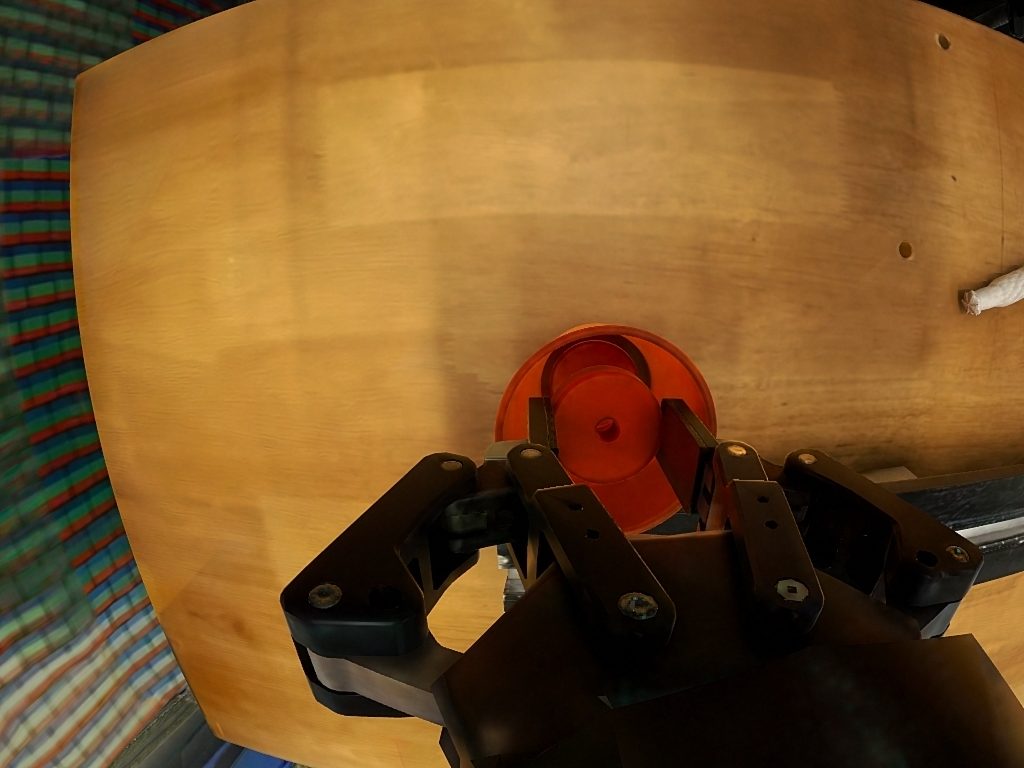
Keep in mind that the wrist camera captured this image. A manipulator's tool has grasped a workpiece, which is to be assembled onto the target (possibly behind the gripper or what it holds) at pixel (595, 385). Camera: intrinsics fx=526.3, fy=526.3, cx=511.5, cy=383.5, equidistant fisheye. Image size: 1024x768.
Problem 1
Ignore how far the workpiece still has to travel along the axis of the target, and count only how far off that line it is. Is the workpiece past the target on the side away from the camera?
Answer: Yes
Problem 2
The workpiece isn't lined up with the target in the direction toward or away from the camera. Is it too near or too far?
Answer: Too far
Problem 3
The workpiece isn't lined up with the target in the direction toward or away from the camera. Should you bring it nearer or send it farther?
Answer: Nearer
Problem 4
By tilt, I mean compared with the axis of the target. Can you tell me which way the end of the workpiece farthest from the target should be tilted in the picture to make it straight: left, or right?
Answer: Left
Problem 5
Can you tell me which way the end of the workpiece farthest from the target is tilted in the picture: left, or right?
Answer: Right
